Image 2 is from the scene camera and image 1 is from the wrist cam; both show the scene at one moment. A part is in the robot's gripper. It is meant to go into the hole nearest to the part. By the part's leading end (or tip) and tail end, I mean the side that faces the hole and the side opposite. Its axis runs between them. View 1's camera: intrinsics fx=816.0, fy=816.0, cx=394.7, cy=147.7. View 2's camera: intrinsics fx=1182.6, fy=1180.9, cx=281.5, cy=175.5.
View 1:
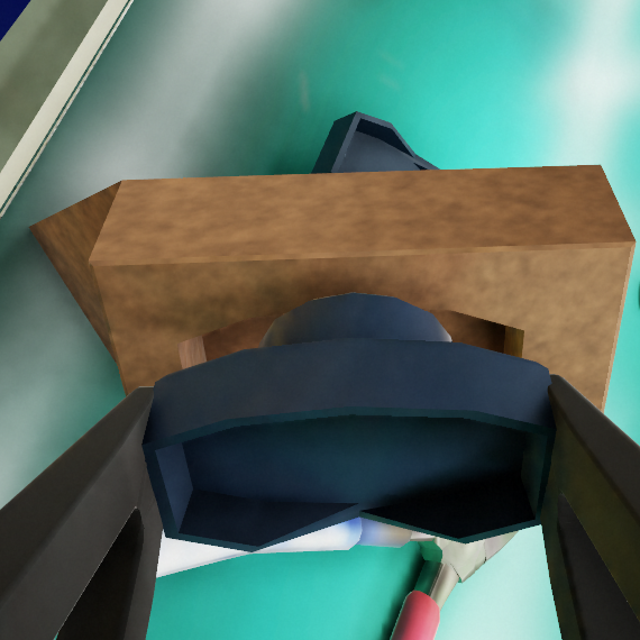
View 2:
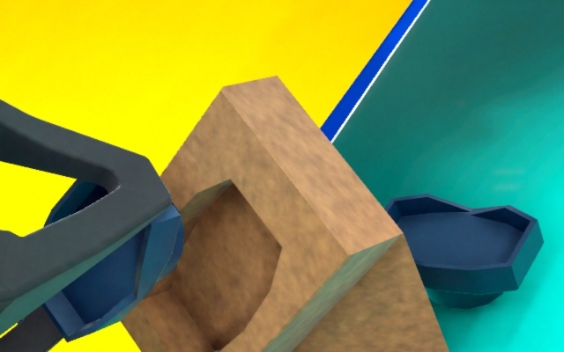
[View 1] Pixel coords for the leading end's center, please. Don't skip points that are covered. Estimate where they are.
(356, 344)
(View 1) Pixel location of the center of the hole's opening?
(354, 385)
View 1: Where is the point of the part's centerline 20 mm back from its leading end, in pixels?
(355, 462)
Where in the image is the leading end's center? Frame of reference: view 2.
(152, 232)
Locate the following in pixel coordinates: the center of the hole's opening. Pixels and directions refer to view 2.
(204, 276)
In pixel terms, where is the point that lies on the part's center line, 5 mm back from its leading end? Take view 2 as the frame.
(138, 237)
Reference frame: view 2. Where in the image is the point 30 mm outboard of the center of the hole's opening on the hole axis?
(120, 308)
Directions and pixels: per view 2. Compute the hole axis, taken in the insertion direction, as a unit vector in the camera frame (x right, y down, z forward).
[0.64, -0.20, 0.75]
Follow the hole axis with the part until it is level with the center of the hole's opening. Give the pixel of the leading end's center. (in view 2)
(170, 226)
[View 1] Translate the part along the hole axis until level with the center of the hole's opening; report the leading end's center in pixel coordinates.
(356, 312)
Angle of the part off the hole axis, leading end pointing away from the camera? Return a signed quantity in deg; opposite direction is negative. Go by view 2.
0
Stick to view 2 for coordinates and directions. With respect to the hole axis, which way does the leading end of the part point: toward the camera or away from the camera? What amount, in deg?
0 degrees
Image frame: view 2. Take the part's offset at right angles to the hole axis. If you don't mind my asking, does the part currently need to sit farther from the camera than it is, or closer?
closer
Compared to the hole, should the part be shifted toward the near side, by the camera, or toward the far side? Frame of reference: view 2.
Toward the near side, 5.9 mm.
